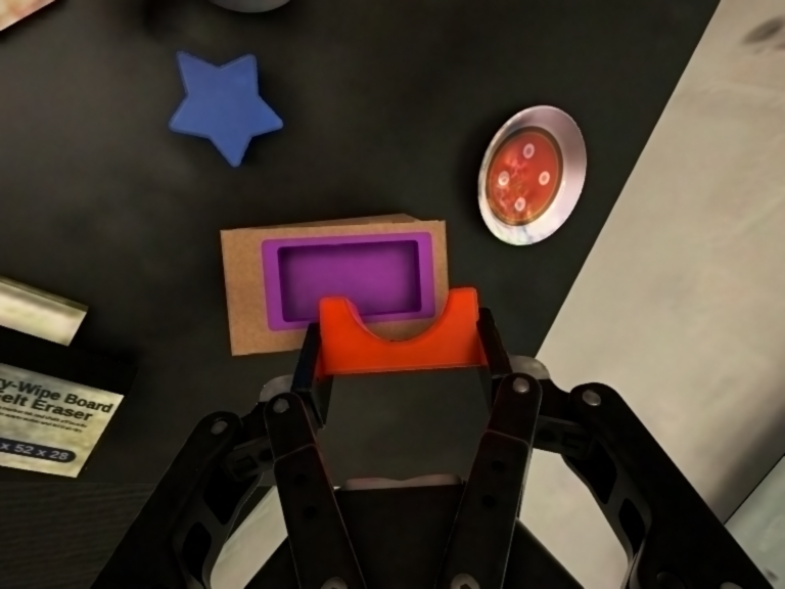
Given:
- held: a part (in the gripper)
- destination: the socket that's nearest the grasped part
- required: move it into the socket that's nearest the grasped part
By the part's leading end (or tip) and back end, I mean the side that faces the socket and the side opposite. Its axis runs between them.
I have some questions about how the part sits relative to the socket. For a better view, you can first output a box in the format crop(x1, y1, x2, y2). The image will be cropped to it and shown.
crop(160, 110, 580, 530)
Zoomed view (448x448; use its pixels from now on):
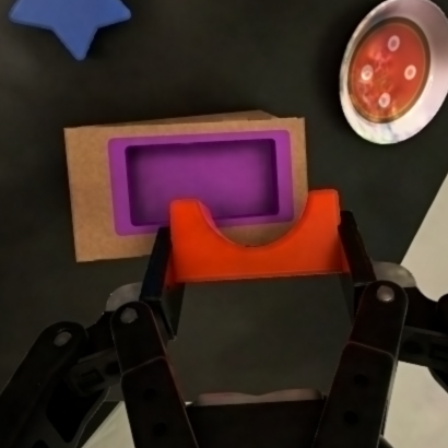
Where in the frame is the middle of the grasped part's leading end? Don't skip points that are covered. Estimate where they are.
[258, 239]
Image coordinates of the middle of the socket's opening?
[204, 181]
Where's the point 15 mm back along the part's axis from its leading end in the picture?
[256, 237]
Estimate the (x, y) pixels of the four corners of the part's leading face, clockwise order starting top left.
[185, 210], [327, 200], [334, 270], [188, 279]
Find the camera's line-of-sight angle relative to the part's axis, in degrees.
4
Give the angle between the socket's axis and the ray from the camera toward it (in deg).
4
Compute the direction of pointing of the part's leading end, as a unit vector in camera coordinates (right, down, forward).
[0.06, 0.15, 0.99]
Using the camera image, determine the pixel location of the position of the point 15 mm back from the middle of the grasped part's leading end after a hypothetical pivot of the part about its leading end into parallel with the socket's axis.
[265, 246]
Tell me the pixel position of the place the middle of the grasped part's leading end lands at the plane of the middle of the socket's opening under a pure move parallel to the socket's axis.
[252, 234]
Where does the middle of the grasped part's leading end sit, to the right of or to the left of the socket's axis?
Right
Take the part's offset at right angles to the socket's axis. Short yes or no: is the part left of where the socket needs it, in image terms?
No
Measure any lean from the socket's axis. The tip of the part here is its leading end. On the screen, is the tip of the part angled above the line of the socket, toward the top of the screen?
No
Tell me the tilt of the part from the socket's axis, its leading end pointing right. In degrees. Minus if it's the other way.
13
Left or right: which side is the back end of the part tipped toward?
Left
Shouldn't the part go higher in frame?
Yes
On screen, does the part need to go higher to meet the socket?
Yes
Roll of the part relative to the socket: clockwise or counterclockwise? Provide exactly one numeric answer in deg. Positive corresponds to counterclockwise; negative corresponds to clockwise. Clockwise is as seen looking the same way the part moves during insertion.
-1
